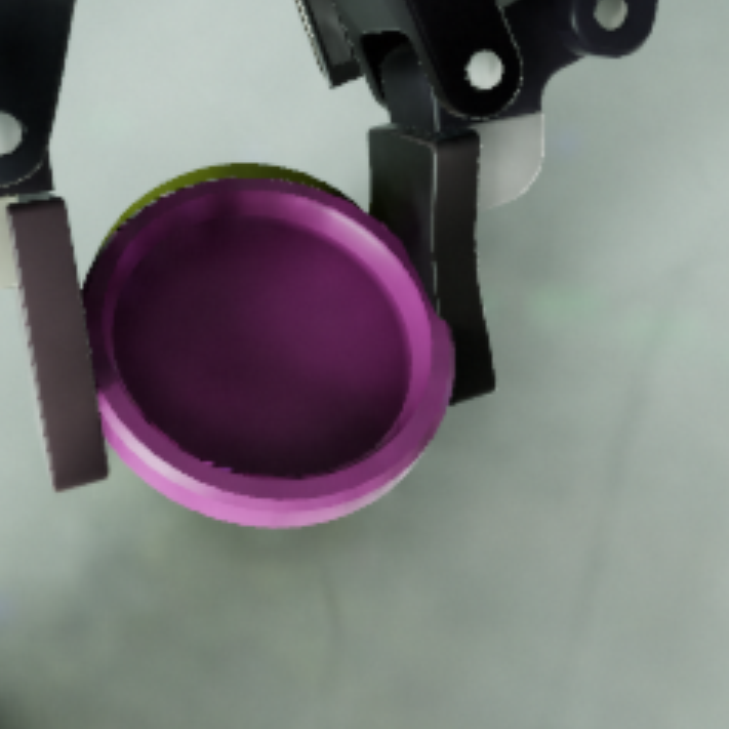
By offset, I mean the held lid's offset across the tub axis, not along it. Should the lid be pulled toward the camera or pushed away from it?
pushed
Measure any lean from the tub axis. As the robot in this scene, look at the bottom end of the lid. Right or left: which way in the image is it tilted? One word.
left
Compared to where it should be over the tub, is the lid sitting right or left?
right
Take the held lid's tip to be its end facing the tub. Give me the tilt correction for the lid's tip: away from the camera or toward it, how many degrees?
Away from the camera, 2°
